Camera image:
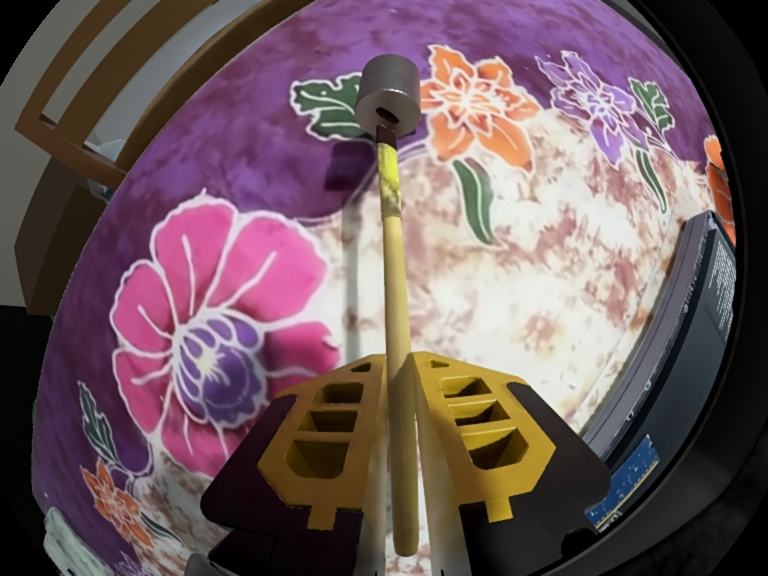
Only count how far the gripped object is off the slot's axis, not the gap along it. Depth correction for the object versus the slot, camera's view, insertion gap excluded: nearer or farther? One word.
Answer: nearer
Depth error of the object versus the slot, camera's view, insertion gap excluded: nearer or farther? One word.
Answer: farther
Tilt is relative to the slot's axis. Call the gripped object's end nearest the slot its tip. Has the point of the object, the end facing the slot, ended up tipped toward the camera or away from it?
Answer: Toward the camera
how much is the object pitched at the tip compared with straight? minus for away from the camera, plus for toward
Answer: +8°
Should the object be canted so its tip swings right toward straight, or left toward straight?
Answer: Right
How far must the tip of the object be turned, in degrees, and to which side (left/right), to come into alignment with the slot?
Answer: 6 degrees, right
